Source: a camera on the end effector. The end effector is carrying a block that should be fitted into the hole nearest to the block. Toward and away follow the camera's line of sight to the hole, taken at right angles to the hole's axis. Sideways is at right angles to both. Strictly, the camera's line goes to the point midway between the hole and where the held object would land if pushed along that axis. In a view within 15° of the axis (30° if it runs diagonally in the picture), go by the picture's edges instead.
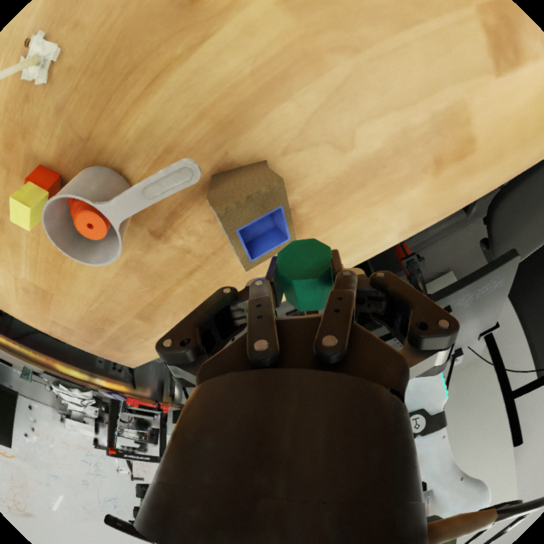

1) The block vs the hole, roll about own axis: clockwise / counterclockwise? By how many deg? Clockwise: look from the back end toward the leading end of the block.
Clockwise, 3°

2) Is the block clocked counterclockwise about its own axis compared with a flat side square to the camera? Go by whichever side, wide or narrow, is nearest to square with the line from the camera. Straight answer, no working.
No
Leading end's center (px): (289, 263)
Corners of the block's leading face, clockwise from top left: (275, 253), (293, 239), (301, 272), (285, 286)
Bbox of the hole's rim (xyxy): [238, 207, 288, 260]
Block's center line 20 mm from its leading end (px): (308, 276)
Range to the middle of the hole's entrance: 21.4 cm
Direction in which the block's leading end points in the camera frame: [-0.64, -0.47, 0.61]
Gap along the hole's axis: 37.8 mm
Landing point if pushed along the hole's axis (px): (266, 235)
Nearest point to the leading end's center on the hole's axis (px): (288, 263)
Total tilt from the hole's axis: 15°
